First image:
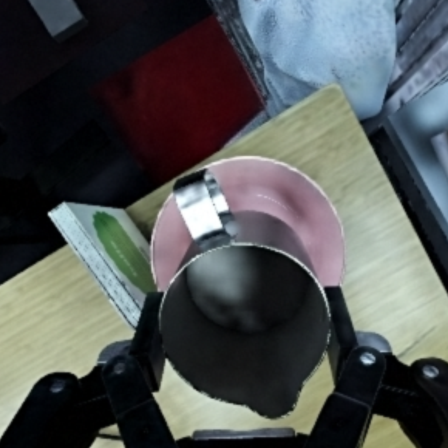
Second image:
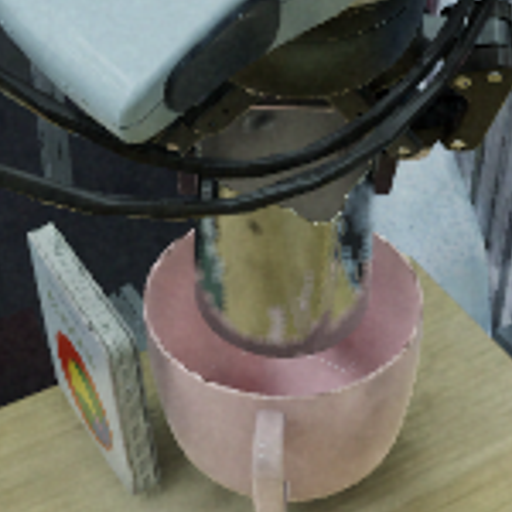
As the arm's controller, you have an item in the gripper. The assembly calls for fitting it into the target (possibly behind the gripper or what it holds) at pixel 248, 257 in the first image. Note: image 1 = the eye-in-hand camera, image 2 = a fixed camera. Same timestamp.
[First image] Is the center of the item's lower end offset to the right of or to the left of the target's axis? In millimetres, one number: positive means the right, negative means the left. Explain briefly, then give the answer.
Leading end at (247, 274), target at (248, 257)
Gap along the axis ≈ 13.1 mm
Pushed straight in, it lands at (248, 272)
Its miss has a component of 0.3 px to the left
Scale that way ≈ 1.56 px/mm
Offset = 0.3 / 1.56 = 0.2 mm
=> -0.2

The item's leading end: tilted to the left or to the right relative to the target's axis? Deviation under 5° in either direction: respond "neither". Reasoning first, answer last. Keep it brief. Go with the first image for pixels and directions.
Leading end at (247, 274)
50 mm back along its center line: (246, 301)
If it were straight, that would be at (244, 287)
The difference has a component of 1.5 px to the right
At about 2.08 px/mm, that's 1.5 / 2.08 = 0.7 mm
Its rear end leans asin(0.7 / 50) = 1° that way, so its leading end points to the left
=> neither

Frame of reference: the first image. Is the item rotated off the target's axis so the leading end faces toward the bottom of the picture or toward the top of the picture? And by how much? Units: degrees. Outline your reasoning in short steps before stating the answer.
Leading end at (247, 274)
50 mm back along its center line: (246, 301)
If it were straight, that would be at (244, 287)
The difference has a component of 13.9 px toward the bottom of the picture
At about 2.05 px/mm, that's 13.9 / 2.05 = 6.8 mm
Its rear end leans asin(6.8 / 50) = 8° that way, so its leading end points toward the top of the picture
=> Up, 8°

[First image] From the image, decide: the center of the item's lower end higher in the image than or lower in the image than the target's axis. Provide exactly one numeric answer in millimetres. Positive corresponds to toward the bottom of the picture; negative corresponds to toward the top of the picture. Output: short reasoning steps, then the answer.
Leading end at (247, 274), target at (248, 257)
Gap along the axis ≈ 13.1 mm
Pushed straight in, it lands at (248, 272)
Its miss has a component of 14.7 px toward the bottom of the picture
Scale that way ≈ 1.55 px/mm
Offset = 14.7 / 1.55 = 9.5 mm
=> 9.5
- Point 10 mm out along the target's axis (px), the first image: (248, 258)
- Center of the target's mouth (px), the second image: (283, 293)
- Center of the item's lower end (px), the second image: (282, 285)
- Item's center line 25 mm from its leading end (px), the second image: (283, 246)
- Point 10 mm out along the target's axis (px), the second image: (283, 276)
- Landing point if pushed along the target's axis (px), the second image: (282, 308)
